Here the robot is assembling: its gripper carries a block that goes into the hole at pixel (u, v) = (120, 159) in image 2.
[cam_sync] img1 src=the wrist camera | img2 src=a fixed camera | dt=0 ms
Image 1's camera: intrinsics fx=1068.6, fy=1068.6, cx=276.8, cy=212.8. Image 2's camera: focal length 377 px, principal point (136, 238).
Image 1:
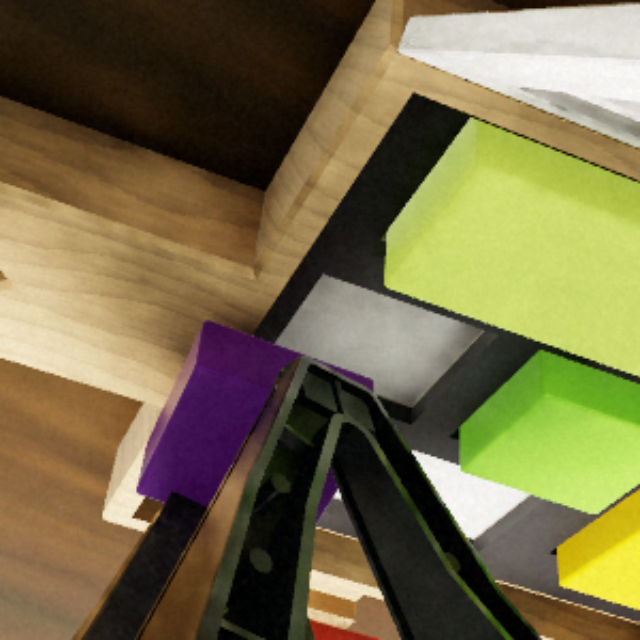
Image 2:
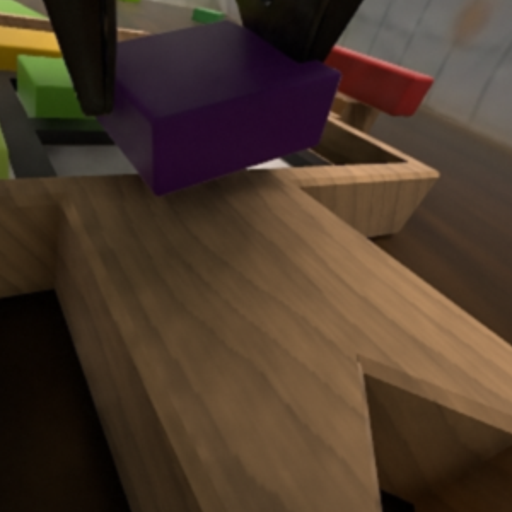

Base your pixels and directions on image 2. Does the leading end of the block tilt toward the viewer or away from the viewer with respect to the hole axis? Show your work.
If it were straight, the block would be seen about 72° from end-on
It's seen about 61° from end-on
Its rear end leans 72 - 61 = 11° toward the viewer, so its leading end points away from the viewer
So: away
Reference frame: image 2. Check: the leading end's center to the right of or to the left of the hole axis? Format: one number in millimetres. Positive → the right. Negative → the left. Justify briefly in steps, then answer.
Leading end at (195, 128), hole at (120, 159)
Gap along the axis ≈ 13.5 mm
Pushed straight in, it lands at (175, 198)
Its miss has a component of 61.8 px to the right
Scale that way ≈ 5.06 px/mm
Offset = 61.8 / 5.06 = 12.2 mm
So: 12.2
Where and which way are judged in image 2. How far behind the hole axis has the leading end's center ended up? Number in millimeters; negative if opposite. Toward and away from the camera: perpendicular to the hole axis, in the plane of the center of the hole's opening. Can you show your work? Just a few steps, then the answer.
Image 2: leading end at (195, 128), hole at (120, 159)
Image 1: leading end at (257, 411), hole at (370, 355)
Let g be the gap along the axis, d the offset away from image 2's camera, and s the offset to the right in image 2
s ≈ 12.2 mm
In image 2 it looks 7.0 mm out along the axis: 0.91 g + 0.42 d - 0.04 s = 7.0
In image 1 it looks -16.6 mm across the axis (right is positive): 0.6 d - 0.8 s = -16.6
Solving: g = 13.5 mm, d = -11.4 mm
So: -11.4
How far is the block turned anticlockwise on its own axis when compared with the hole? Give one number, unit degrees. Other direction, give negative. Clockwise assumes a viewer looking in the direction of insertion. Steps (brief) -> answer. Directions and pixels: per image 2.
Across its leading end, its midline runs from (118, 150) to (264, 109)
Matched to the hole, that would run from (117, 149) to (264, 109)
So it's rolled about 1° anticlockwise
So: 1
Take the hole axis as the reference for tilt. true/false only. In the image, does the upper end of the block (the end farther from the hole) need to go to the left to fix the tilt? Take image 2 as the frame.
false
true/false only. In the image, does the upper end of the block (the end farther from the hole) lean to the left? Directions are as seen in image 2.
true
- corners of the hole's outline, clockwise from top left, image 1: (322, 273), (499, 334), (411, 425), (252, 373)
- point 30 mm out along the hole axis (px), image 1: (359, 526)
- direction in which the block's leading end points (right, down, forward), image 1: [0.06, -0.52, 0.85]
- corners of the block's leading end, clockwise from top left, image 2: (90, 113), (221, 81), (320, 147), (155, 200)
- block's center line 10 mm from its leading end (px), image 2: (199, 66)
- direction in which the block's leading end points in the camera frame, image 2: [0.05, 0.70, 0.71]
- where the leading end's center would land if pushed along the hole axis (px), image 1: (268, 340)
